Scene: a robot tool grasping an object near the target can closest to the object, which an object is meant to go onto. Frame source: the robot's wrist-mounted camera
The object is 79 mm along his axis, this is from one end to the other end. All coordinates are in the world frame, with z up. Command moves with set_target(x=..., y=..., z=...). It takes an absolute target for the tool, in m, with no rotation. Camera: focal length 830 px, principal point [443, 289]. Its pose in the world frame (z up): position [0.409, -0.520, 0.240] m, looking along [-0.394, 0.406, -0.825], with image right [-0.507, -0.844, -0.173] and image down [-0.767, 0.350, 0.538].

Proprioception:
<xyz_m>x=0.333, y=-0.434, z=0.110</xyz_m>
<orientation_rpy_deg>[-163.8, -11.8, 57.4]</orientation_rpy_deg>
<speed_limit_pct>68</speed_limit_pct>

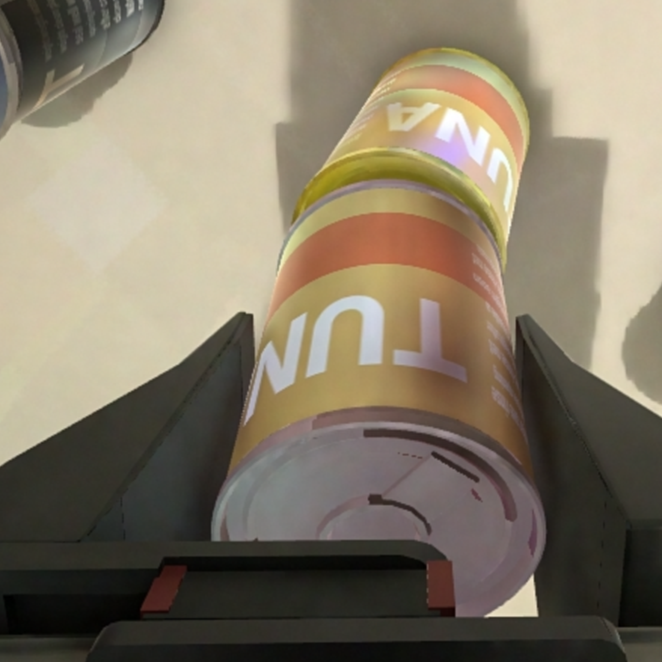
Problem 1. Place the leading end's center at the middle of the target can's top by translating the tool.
set_target(x=0.336, y=-0.436, z=0.104)

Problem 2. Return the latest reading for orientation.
[-163.8, -11.8, 57.4]
